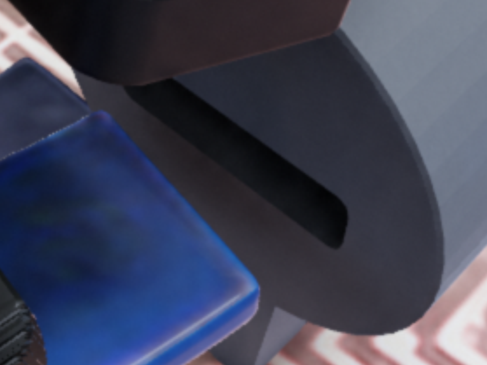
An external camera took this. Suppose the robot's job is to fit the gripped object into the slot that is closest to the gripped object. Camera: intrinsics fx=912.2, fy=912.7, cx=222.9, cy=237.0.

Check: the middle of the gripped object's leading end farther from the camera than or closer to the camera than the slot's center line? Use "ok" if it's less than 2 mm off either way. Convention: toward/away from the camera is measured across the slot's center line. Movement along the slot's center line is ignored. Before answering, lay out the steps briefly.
Leading end at [180, 203], slot at [225, 143]
Gap along the axis ≈ 12.8 mm
Pushed straight in, it lands at [224, 166]
Its miss has a component of 15.5 px farther from the camera
Scale that way ≈ 2.23 px/mm
Offset = 15.5 / 2.23 = 7.0 mm
Final answer: farther

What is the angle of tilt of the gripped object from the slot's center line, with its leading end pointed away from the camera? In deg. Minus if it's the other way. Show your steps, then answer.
If it were straight, the gripped object would be seen about 67° from end-on
It's seen about 71° from end-on
Its rear end leans 71 - 67 = 4° farther from the camera, so its leading end points closer to the camera
Final answer: -4

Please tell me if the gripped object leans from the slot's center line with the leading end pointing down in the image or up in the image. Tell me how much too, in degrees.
down, 10°

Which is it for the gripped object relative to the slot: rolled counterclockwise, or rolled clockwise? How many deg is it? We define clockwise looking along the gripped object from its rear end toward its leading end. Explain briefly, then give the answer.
Across its leading end, its midline runs from [107, 120] to [264, 297]
Matched to the slot, that would run from [107, 120] to [264, 298]
So it's rolled about 0°
Final answer: 0°

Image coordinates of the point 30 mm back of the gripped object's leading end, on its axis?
[52, 279]

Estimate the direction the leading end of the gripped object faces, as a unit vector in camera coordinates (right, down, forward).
[0.80, -0.49, 0.35]

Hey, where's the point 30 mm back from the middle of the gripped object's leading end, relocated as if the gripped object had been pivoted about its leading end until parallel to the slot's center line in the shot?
[69, 299]

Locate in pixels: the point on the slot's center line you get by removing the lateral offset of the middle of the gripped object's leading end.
[180, 181]
